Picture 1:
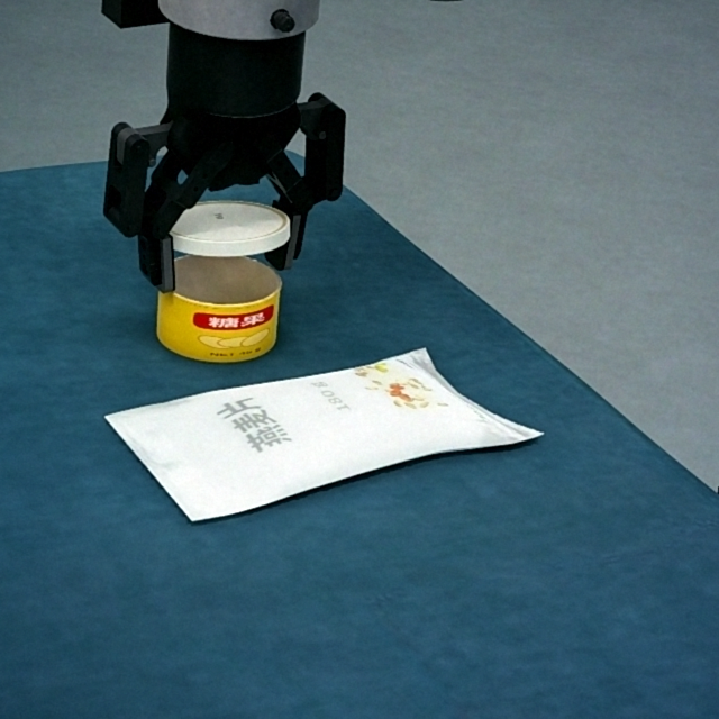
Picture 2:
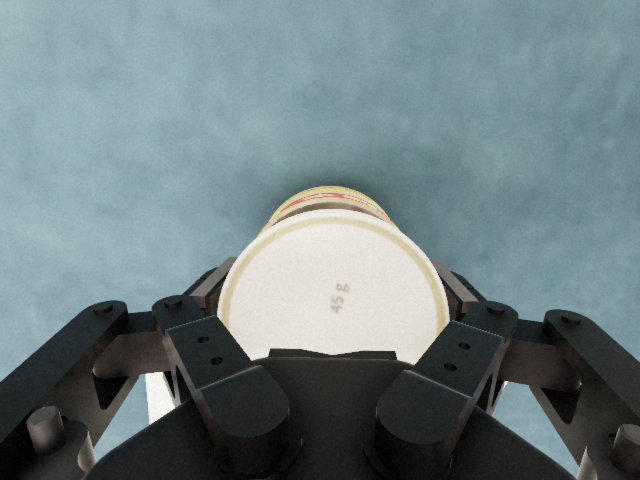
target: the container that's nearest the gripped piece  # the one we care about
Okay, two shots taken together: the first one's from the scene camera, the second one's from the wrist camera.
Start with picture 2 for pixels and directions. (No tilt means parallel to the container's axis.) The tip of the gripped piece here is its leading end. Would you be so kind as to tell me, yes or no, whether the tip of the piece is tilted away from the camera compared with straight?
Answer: Yes
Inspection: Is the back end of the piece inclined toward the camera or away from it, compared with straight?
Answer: The back end is inclined 7° toward the camera.
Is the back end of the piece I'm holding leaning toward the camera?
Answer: Yes.
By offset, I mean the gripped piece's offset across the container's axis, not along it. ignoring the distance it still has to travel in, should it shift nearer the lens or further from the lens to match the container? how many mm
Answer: nearer the lens, 1 mm
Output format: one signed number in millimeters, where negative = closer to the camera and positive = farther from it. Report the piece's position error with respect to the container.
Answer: 1
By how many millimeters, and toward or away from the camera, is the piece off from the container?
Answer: 1 mm away from the camera.
